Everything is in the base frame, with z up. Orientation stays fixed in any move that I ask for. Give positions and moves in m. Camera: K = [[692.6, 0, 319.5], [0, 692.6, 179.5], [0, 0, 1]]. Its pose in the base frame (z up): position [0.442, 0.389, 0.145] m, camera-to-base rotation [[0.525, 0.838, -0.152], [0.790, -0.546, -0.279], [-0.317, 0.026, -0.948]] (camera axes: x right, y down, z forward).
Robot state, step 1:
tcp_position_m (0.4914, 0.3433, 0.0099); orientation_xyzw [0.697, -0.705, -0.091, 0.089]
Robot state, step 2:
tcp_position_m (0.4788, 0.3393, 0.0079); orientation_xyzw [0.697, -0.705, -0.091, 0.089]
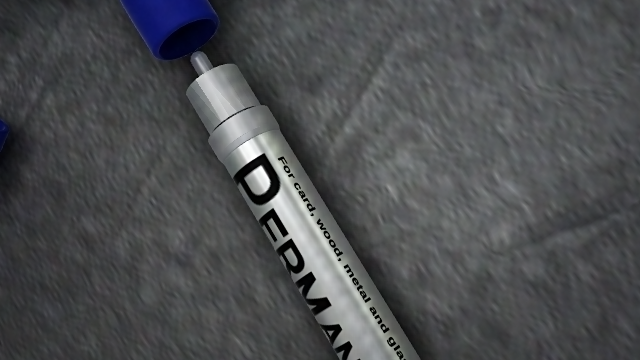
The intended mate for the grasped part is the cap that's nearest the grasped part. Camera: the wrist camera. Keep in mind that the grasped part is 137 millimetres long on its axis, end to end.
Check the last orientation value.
[0.697, -0.705, -0.091, 0.089]
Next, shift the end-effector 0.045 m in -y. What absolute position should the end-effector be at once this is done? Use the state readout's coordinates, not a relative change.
(0.4788, 0.2943, 0.0079)
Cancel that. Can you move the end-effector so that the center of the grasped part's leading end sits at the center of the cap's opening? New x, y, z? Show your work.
Now at (0.4788, 0.3393, 0.0079)
Move by (-0.0028, 0.0007, 0.0015)
x: 0.4788 - 0.0028 = 0.4760
y: 0.3393 + 0.0007 = 0.3400
z: 0.0079 + 0.0015 = 0.0094
So: (0.4760, 0.3400, 0.0094)
